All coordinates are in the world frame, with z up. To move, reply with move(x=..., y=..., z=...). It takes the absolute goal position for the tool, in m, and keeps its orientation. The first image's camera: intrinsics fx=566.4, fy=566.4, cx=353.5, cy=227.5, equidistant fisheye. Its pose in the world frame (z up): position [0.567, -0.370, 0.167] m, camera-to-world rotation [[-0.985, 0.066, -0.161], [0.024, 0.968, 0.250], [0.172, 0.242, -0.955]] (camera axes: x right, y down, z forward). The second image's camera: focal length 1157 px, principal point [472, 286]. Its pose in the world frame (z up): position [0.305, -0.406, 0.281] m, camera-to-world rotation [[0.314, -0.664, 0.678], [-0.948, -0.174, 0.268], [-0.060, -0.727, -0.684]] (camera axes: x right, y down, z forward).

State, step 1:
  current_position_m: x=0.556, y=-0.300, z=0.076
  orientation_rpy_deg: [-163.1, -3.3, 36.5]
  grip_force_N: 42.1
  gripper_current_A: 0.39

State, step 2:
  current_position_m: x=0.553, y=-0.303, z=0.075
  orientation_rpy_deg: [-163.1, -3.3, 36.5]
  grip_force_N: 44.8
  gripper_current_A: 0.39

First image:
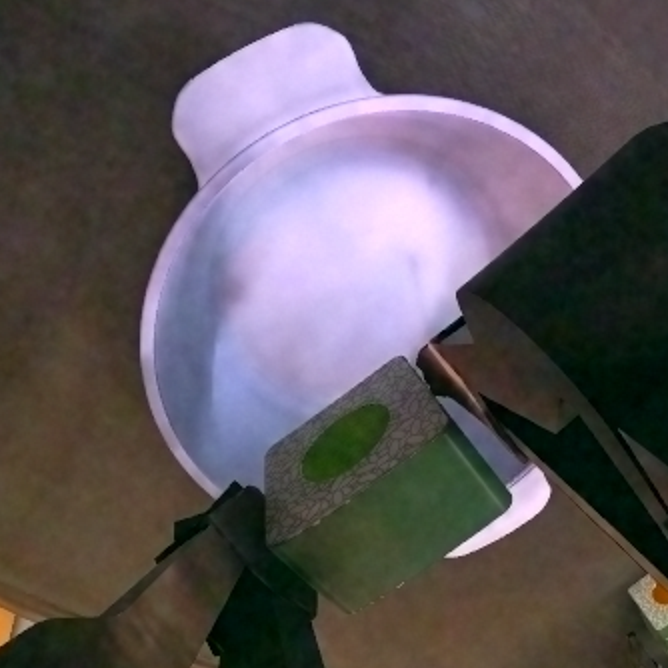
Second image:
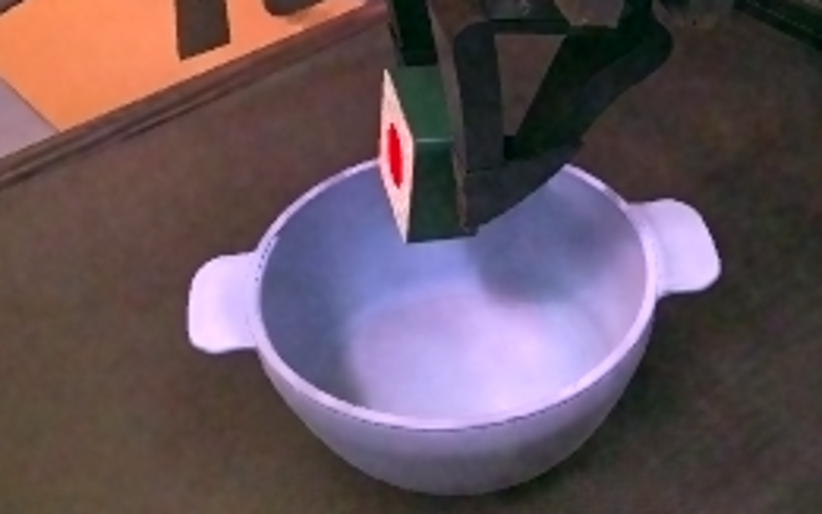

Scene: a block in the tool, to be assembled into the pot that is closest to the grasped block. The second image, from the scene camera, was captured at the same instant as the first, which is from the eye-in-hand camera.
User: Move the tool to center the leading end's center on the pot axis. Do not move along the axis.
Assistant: move(x=0.540, y=-0.314, z=0.075)
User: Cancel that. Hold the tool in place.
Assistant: move(x=0.553, y=-0.303, z=0.075)
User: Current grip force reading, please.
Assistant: 44.8 N
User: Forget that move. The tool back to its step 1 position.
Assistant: move(x=0.556, y=-0.300, z=0.076)
